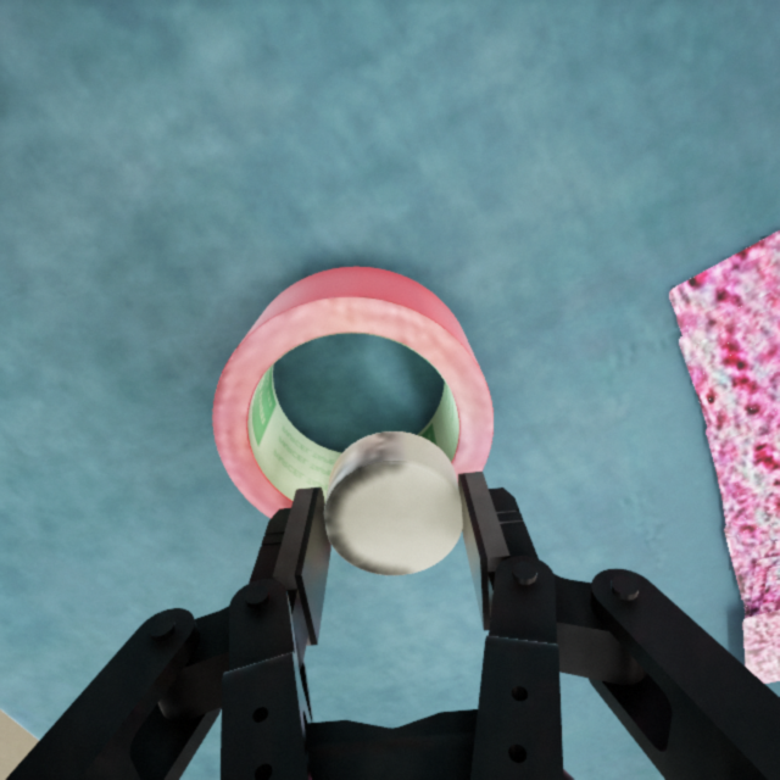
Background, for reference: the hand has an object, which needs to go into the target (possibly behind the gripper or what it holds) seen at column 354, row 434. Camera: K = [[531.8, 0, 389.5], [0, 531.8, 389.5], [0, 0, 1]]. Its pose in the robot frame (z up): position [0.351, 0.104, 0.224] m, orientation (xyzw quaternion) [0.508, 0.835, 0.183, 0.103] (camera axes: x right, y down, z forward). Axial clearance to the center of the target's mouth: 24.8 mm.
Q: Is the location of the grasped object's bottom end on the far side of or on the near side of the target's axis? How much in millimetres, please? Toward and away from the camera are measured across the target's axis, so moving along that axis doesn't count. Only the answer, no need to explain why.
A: Far side, 4.9 mm

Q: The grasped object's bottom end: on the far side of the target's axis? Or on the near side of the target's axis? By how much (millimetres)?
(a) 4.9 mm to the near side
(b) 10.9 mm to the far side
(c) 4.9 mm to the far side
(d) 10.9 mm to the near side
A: c

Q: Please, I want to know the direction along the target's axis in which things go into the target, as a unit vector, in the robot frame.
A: [0.00, 0.00, -1.00]

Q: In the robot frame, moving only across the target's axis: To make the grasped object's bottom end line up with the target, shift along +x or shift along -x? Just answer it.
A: +x

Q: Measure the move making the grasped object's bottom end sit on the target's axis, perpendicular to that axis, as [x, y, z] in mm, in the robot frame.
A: [1.4, -14.4, 0.0]

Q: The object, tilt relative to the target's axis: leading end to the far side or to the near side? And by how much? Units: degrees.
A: Far side, 1.0°

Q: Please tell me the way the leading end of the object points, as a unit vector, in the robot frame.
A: [0.01, 0.01, -1.00]

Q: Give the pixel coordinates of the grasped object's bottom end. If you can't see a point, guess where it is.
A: [392, 486]

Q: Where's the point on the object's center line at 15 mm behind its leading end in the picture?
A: [393, 515]

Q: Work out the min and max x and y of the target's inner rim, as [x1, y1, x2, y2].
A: [247, 332, 460, 520]

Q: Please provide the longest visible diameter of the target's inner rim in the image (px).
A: 214 px

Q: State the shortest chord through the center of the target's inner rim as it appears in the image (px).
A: 187 px

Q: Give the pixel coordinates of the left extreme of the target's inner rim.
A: [246, 431]

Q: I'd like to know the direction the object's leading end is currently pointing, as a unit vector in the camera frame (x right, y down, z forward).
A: [-0.01, -0.39, 0.92]

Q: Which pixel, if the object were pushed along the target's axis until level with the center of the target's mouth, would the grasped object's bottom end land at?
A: [391, 447]

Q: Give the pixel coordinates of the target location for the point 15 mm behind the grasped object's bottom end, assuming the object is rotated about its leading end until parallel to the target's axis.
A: [393, 516]

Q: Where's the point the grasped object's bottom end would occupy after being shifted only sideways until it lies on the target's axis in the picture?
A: [350, 472]
